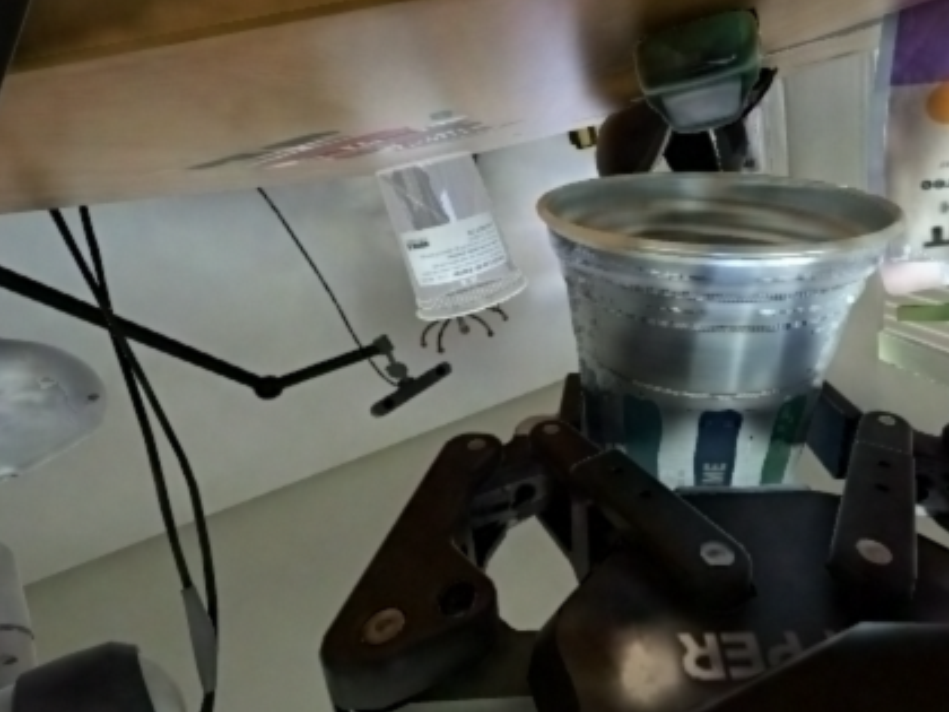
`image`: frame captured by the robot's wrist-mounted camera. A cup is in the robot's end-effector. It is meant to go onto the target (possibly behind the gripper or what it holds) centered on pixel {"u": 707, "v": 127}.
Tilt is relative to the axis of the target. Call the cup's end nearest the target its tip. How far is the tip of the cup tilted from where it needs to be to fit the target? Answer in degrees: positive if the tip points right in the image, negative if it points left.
+13°
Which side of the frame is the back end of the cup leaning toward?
Left
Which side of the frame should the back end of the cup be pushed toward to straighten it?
Right
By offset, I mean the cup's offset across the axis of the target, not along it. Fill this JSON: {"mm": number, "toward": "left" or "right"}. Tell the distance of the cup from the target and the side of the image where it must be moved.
{"mm": 2.0, "toward": "right"}
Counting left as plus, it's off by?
2.0 mm
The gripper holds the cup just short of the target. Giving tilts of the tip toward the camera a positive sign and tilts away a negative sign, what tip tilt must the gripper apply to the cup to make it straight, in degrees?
-2°
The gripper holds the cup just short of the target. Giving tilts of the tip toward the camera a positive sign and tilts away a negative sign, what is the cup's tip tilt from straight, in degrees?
+2°
